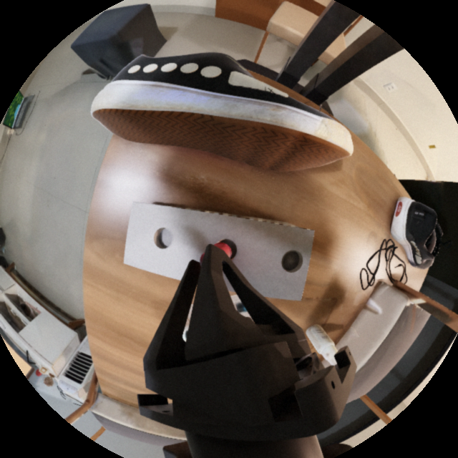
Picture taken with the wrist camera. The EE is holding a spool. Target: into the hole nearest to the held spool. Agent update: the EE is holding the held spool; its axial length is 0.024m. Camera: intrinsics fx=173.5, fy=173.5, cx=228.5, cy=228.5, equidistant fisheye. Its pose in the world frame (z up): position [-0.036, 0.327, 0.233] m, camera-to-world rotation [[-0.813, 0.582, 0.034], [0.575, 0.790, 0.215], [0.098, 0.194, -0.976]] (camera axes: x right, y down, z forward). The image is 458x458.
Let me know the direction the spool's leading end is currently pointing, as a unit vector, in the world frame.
[-0.31, 0.20, -0.93]
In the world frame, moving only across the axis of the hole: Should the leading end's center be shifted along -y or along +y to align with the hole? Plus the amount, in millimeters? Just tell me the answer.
0 mm
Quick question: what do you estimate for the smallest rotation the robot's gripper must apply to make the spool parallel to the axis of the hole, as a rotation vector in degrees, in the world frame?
[6, -17, -5]
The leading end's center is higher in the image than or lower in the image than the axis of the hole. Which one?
Lower
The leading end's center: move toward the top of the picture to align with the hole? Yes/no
Yes
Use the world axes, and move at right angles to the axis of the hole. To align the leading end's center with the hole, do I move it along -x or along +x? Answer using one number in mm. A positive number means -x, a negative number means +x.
3
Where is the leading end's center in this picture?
[221, 252]
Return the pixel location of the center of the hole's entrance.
[225, 250]
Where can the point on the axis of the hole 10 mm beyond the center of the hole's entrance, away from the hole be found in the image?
[223, 251]
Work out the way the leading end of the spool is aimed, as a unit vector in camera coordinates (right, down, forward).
[0.27, -0.20, 0.94]
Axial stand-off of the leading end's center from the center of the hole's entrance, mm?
Unclear from nearly end-on: probably 0 to 8 mm. A look from the side would help.
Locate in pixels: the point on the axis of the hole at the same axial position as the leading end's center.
[224, 250]
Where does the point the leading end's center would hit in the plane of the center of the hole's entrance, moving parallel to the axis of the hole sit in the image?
[222, 251]
